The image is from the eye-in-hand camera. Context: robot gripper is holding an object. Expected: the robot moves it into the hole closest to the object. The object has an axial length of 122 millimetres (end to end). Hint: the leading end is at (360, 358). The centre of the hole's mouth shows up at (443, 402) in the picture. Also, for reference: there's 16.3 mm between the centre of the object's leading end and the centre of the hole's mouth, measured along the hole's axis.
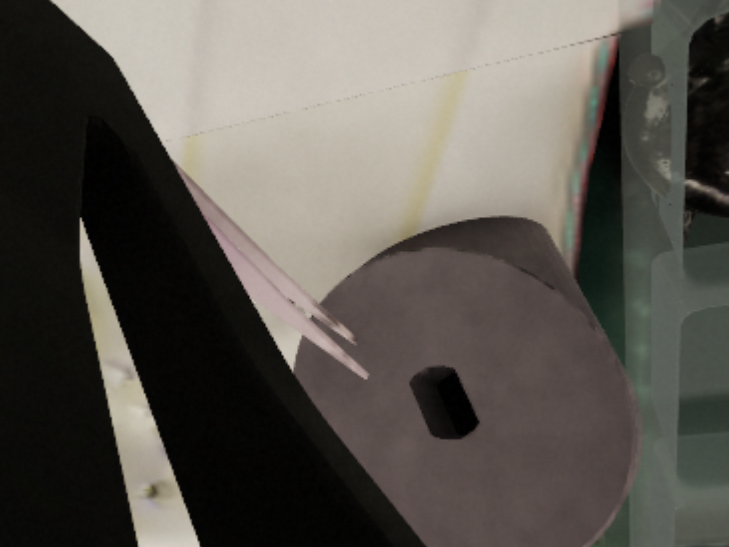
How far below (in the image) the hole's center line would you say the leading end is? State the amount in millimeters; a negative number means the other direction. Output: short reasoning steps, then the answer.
Leading end at (360, 358), hole at (443, 402)
Gap along the axis ≈ 16.3 mm
Pushed straight in, it lands at (392, 364)
Its miss has a component of 39.3 px toward the top of the picture
Scale that way ≈ 7.33 px/mm
Offset = 39.3 / 7.33 = 5.4 mm
Answer: -5.4
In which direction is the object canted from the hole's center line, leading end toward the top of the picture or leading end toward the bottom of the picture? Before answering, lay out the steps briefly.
Leading end at (360, 358)
30 mm back along its center line: (233, 256)
If it were straight, that would be at (275, 340)
The difference has a component of 90.8 px toward the top of the picture
At about 9.33 px/mm, that's 90.8 / 9.33 = 9.7 mm
Its back end leans asin(9.7 / 30) = 19° that way, so its leading end points toward the bottom of the picture
Answer: Down
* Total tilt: 21°
